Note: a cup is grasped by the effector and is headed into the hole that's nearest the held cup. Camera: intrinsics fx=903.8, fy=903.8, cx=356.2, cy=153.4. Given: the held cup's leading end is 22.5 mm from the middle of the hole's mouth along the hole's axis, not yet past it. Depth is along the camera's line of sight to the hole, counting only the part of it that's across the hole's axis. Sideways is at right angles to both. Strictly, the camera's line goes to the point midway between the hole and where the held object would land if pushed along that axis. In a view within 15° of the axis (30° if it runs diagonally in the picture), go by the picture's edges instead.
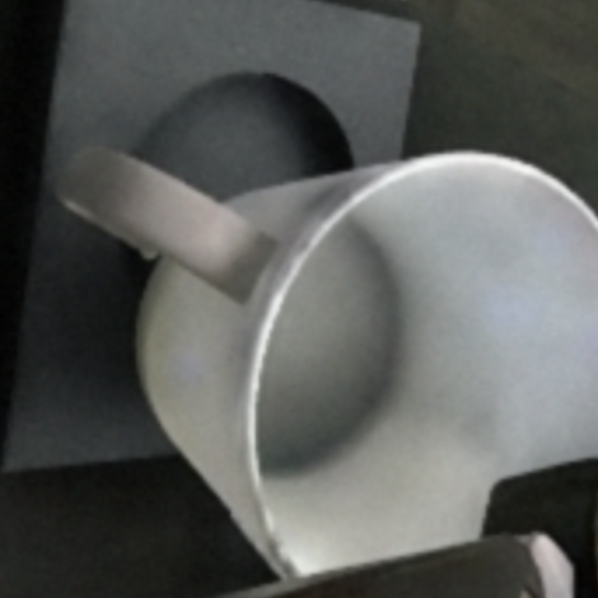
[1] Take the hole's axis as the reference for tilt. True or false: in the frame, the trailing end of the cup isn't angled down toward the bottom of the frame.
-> True
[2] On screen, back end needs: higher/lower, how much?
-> Lower, 7°
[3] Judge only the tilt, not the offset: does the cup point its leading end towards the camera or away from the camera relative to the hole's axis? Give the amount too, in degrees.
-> away, 11 deg
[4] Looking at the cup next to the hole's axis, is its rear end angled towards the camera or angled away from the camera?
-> towards
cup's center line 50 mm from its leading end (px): (372, 361)
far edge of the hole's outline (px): (340, 257)
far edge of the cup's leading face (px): (379, 378)
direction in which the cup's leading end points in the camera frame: [-0.46, 0.05, 0.89]
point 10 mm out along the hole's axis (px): (264, 211)
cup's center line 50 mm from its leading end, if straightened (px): (395, 406)
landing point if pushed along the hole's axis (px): (229, 302)
